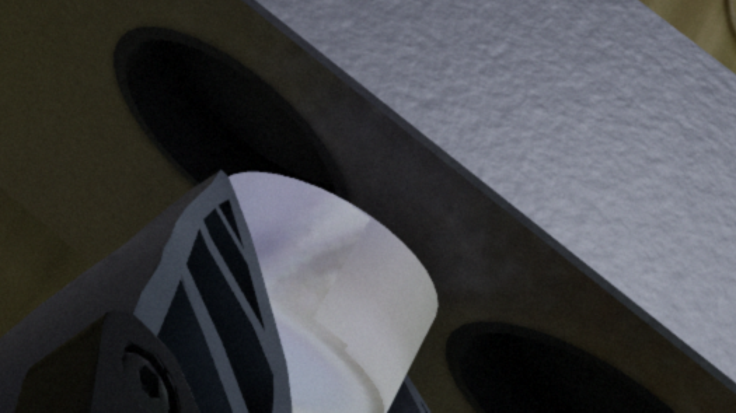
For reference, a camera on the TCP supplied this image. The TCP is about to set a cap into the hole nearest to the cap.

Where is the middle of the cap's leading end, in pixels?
(323, 251)

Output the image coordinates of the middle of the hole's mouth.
(227, 141)

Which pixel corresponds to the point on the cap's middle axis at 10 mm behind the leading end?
(280, 325)

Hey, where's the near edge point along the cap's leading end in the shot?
(368, 208)

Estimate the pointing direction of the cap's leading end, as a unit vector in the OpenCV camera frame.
[0.49, -0.72, 0.49]

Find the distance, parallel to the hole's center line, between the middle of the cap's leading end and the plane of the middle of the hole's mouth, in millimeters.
5.6 mm

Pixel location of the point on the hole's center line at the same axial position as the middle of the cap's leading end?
(198, 174)

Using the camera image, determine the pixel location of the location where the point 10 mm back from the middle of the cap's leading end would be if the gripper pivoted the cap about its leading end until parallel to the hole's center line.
(270, 319)

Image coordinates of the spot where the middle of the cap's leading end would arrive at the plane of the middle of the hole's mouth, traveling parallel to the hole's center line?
(352, 214)

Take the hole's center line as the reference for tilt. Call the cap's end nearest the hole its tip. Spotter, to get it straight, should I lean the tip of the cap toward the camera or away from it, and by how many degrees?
Toward the camera, 2°

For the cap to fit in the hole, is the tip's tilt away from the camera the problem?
Yes

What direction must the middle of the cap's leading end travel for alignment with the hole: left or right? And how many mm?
16.3 mm left

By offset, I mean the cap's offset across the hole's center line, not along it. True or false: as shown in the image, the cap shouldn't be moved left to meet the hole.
False

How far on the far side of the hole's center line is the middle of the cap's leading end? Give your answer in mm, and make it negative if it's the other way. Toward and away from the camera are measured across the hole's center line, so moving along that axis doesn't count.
-6.3

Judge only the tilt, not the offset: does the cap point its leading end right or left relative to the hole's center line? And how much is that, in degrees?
7 degrees left

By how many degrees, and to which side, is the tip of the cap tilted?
7° to the left
